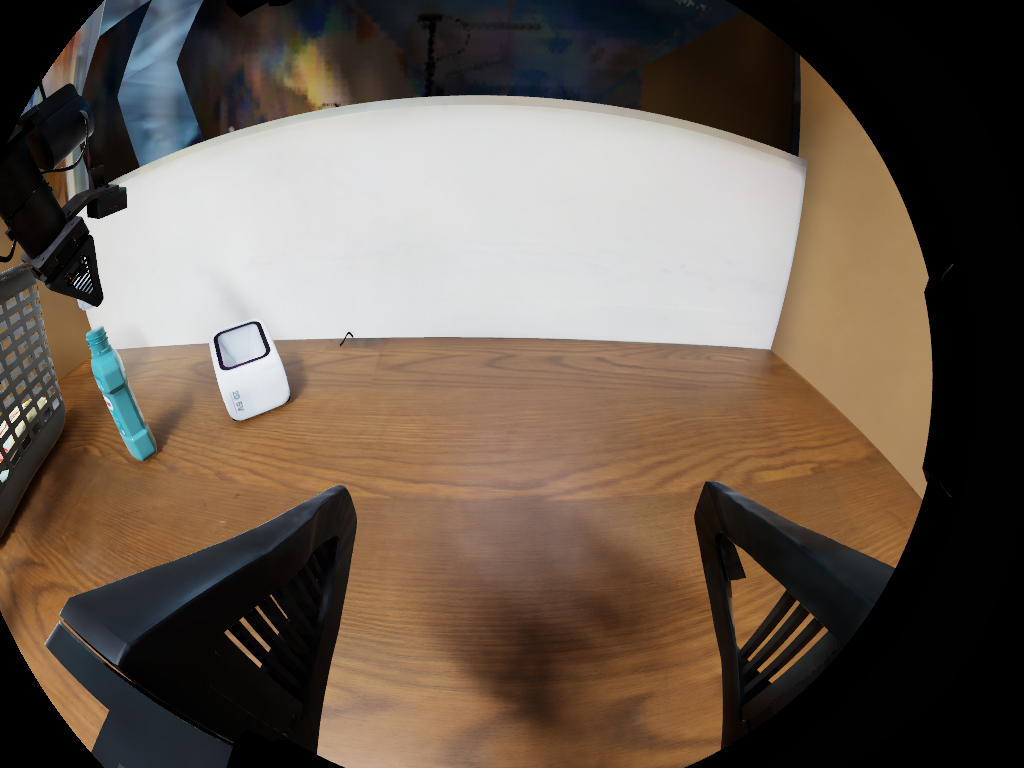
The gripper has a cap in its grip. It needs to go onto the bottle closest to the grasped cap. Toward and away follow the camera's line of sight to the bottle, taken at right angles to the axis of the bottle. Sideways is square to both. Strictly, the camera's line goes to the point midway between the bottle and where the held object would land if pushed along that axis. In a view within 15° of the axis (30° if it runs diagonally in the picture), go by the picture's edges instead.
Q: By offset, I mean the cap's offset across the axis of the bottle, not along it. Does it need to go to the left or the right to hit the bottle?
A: left
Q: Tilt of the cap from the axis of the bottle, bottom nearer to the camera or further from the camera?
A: Further
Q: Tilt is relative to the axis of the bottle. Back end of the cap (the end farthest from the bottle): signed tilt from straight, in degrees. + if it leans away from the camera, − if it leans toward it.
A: -14°
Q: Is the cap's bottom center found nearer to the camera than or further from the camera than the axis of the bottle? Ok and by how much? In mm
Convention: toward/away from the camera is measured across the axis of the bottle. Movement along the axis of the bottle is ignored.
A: Can't tell exactly from this view: probably between 6.0 mm nearer and 23.0 mm further. I'd look again from closer, or from another side.
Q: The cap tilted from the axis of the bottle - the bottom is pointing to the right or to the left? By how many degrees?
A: 1° right
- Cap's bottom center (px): [91, 303]
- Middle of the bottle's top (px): [94, 329]
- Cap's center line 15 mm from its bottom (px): [88, 291]
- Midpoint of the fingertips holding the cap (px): [93, 298]
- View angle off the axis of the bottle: 80°
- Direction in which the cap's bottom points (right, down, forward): [-0.24, 0.76, 0.60]
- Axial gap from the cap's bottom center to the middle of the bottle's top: 29.7 mm
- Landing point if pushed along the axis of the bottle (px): [98, 327]
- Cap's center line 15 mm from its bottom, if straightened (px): [88, 290]
